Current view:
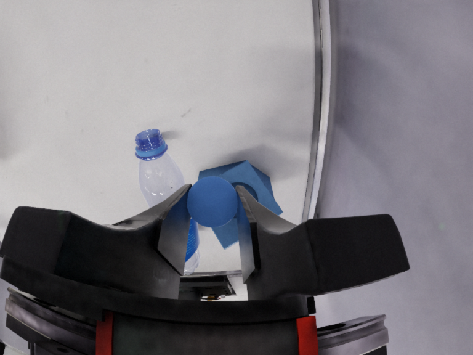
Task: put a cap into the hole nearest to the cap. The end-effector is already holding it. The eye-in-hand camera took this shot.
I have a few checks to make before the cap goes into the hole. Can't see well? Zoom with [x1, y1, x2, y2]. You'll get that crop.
[160, 150, 290, 280]
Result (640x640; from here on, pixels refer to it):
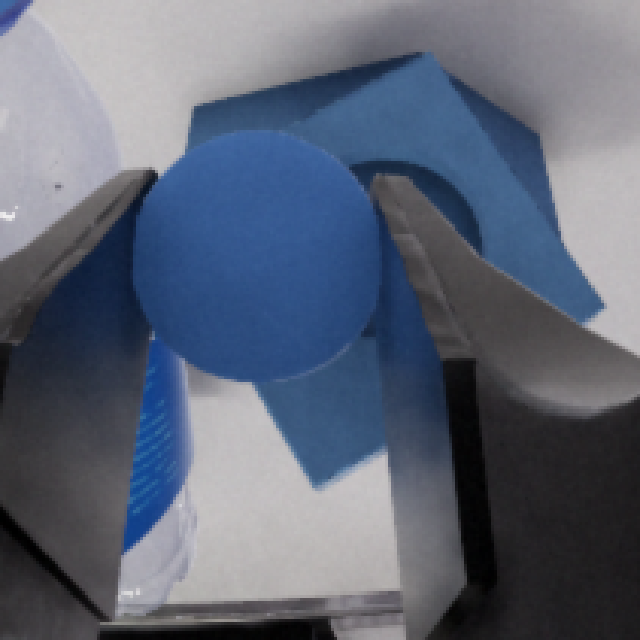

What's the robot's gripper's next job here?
Tilt the cap's tail end 11° up in the image, pivoting on its leading end. Move the cap 17.9 mm right and 16.0 mm up in the image. Then guide it straight in.
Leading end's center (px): (263, 262)
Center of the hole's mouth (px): (387, 239)
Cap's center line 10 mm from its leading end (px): (256, 256)
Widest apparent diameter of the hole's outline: 201 px
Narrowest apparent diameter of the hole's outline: 192 px
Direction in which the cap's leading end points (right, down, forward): [-0.01, 0.19, 0.98]
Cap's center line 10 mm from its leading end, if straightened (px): (256, 242)
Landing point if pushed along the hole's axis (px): (286, 325)
